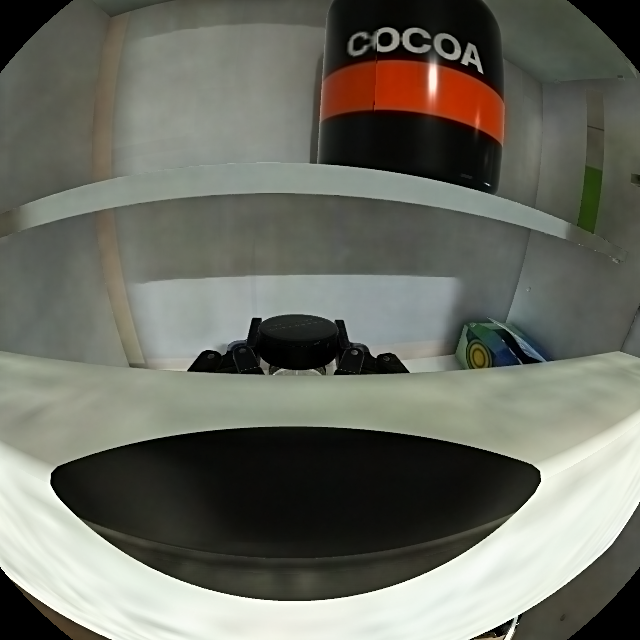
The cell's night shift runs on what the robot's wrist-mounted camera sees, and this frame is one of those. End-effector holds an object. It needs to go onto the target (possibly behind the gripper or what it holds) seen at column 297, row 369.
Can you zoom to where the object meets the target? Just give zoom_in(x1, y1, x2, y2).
zoom_in(230, 310, 370, 450)
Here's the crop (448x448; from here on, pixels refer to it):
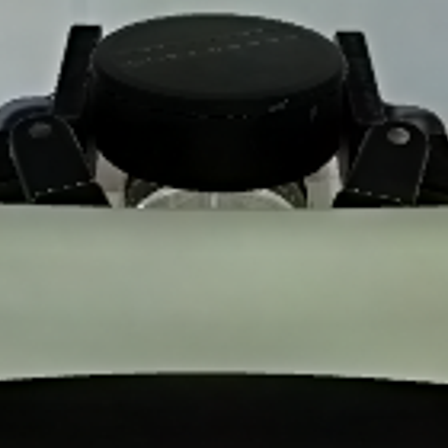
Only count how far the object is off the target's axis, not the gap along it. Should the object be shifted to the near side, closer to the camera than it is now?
No
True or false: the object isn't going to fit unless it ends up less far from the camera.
False
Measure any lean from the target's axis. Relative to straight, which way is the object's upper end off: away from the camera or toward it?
Its upper end is off away from the camera.
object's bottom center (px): [217, 133]
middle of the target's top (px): [215, 190]
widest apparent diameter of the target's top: 195 px
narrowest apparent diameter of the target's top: 120 px
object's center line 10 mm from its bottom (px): [217, 91]
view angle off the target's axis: 52°
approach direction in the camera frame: [-0.05, 0.89, 0.46]
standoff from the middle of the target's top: 26.6 mm
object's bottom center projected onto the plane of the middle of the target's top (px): [215, 225]
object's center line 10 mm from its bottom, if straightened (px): [217, 94]
